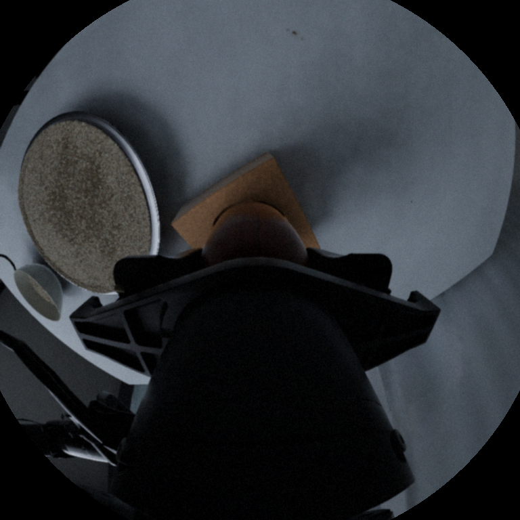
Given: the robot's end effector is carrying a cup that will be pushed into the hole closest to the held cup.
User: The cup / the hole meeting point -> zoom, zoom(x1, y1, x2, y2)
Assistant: zoom(160, 120, 330, 290)
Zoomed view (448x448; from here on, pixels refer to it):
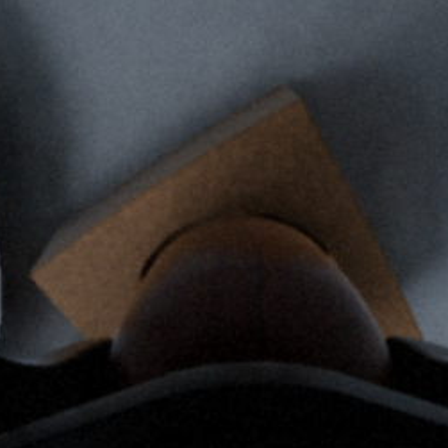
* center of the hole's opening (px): (240, 312)
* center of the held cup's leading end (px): (241, 304)
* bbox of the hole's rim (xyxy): [133, 211, 345, 395]
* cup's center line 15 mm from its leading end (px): (243, 331)
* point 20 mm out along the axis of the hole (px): (243, 344)
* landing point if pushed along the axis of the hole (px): (239, 292)
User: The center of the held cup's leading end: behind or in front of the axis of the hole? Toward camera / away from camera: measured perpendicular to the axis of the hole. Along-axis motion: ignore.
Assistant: in front
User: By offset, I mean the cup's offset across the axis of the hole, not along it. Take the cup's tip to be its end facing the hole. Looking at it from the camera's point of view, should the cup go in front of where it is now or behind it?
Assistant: behind
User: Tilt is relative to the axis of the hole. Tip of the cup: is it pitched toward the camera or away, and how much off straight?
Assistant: Toward, 3°
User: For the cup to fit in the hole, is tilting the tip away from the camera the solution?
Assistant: Yes
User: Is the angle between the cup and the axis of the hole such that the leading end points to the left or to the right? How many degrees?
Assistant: 1° right
